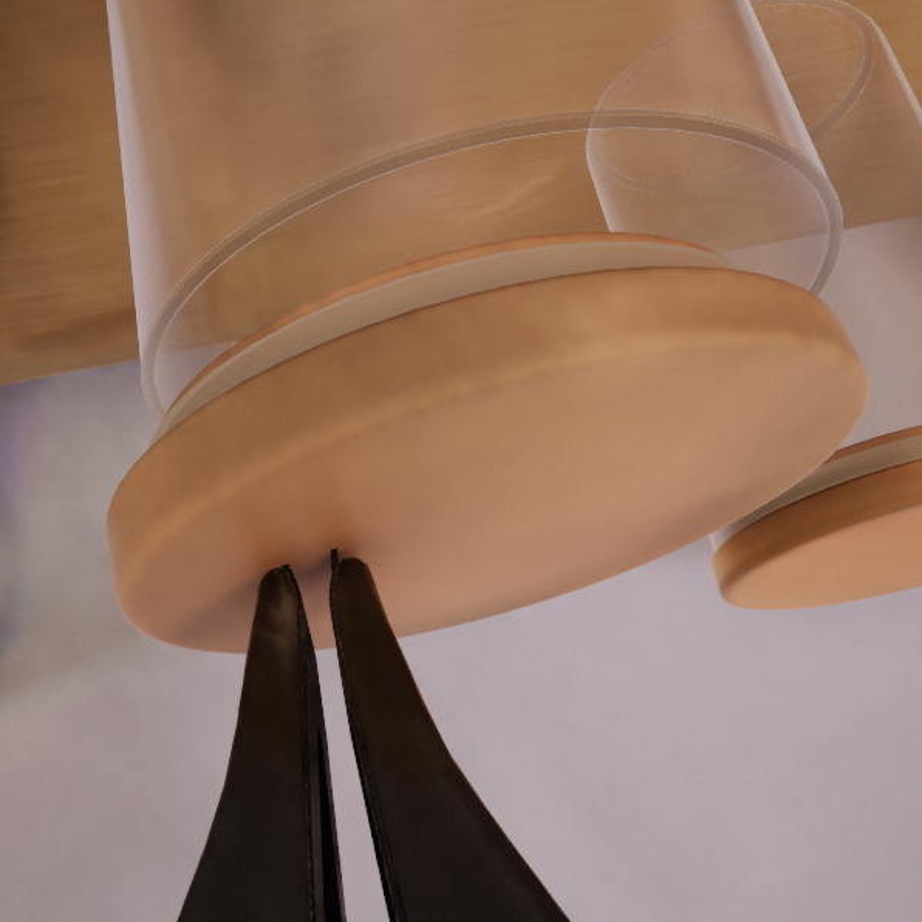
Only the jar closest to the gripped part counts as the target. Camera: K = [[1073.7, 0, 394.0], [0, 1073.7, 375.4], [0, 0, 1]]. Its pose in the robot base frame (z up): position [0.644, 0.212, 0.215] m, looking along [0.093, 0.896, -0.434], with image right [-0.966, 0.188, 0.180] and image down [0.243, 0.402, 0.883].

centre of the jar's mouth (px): [493, 350]
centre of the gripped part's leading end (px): [460, 408]
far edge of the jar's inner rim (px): [515, 461]
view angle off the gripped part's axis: 67 degrees
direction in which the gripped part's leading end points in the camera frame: [-0.23, -0.87, 0.44]
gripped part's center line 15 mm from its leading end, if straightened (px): [482, 503]
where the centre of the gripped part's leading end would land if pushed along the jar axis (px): [453, 374]
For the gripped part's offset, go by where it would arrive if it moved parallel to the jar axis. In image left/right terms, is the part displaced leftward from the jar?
Yes
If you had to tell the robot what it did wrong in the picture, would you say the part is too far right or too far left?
I'd say it's too far left.
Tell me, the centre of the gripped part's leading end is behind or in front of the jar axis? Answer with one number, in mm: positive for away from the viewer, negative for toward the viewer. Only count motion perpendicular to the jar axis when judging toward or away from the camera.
5
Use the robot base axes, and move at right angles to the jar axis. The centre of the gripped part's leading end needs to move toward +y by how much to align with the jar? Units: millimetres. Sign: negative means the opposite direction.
-5
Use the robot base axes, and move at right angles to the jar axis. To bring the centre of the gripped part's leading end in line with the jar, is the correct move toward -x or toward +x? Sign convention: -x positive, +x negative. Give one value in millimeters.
7
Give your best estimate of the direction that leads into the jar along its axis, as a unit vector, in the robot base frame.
[0.00, 0.00, -1.00]
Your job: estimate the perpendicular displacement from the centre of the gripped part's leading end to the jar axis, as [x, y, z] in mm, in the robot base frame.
[-6.7, -4.8, 0.0]
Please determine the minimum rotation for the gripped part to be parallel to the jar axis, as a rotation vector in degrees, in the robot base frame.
[0, 3, 0]
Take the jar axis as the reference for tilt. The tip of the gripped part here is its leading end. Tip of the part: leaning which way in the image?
Left
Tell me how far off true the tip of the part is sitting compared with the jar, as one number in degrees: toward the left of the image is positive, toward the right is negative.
3°
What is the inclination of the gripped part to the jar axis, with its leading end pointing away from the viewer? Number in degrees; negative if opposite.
0
